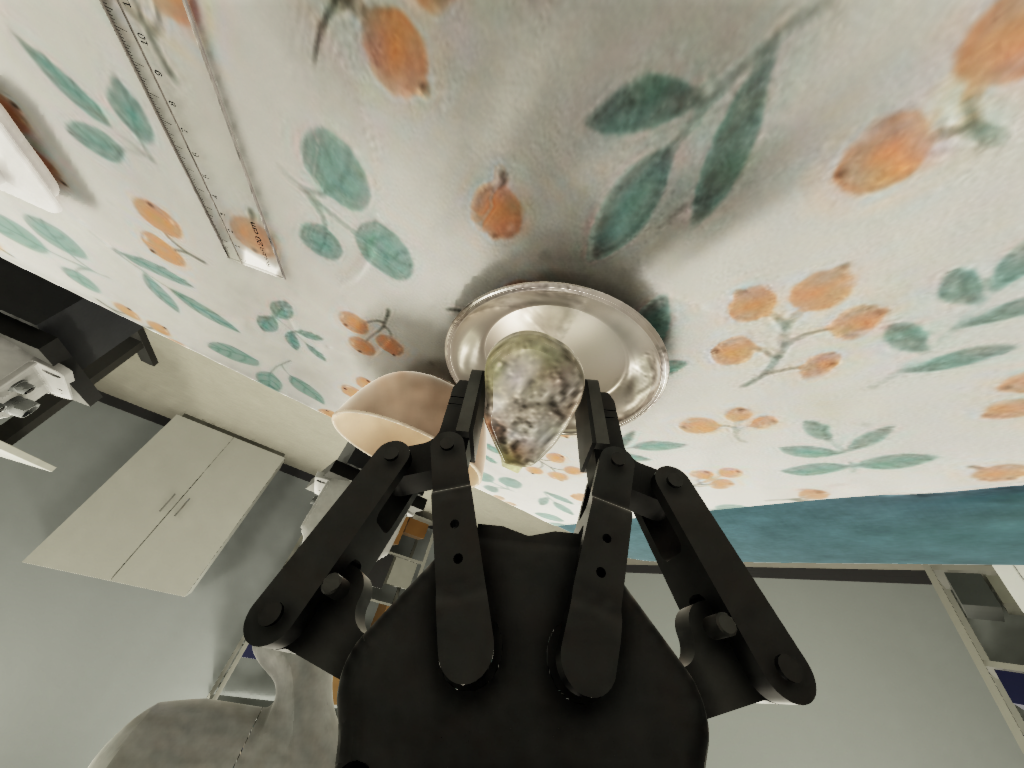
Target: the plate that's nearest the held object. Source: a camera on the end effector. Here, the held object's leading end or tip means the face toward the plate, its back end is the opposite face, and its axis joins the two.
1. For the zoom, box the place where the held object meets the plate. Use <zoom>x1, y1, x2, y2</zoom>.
<zoom>280, 0, 850, 570</zoom>
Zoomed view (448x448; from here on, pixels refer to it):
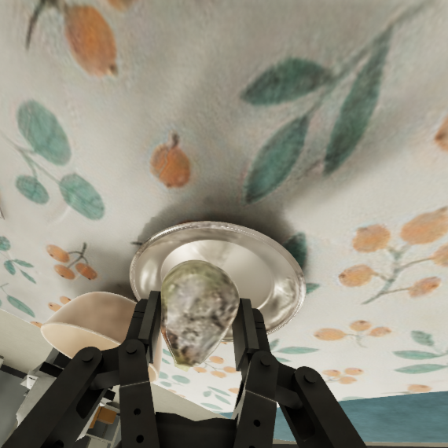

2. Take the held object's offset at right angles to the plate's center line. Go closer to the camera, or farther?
Farther.

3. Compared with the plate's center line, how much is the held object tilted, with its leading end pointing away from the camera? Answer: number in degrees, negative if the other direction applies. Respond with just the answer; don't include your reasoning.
14
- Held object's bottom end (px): [197, 316]
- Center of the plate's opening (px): [211, 297]
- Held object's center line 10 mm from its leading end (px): [196, 327]
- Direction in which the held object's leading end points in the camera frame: [0.06, -0.61, 0.79]
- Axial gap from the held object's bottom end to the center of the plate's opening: 41.5 mm
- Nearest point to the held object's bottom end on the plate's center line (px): [203, 340]
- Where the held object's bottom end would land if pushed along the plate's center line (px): [206, 271]
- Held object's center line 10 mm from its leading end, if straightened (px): [194, 329]
